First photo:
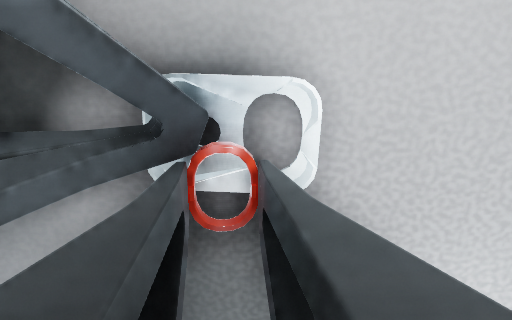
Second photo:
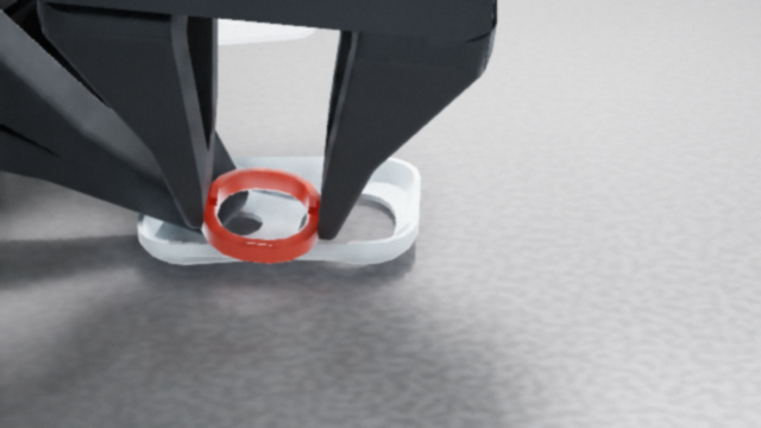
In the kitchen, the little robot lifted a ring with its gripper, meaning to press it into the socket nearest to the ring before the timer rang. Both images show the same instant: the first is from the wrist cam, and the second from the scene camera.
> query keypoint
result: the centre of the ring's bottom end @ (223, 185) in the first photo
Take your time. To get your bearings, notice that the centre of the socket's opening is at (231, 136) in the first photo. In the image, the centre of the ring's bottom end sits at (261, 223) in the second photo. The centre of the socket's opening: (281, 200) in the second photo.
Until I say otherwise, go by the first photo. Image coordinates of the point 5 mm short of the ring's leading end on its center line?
(223, 192)
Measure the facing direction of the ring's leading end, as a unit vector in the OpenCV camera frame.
[-0.10, -0.35, 0.93]
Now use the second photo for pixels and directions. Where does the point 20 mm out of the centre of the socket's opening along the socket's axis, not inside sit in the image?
(276, 106)
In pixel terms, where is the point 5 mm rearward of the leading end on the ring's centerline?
(263, 199)
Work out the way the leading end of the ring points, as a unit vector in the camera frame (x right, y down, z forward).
[-0.10, 0.85, 0.51]
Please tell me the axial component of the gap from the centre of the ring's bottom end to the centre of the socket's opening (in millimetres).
3.1
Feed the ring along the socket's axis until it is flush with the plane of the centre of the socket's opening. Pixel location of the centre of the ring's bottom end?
(262, 237)
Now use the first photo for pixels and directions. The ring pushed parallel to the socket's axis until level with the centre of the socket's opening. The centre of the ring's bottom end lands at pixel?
(224, 181)
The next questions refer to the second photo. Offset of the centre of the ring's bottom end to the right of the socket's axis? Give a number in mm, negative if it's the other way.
-3.9
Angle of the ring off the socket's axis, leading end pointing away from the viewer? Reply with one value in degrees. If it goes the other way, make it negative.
3
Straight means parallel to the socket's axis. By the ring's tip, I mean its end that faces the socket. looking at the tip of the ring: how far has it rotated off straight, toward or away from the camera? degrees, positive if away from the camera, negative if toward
+3°
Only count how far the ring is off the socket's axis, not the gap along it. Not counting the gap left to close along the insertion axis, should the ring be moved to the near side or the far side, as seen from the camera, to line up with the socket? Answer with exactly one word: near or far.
far
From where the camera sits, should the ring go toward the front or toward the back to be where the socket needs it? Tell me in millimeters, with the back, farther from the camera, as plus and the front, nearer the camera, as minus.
+14.3 mm
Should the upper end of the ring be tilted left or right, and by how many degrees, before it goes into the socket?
Left, 7 degrees
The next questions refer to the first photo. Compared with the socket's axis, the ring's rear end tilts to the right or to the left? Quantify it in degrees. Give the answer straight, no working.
7 deg right
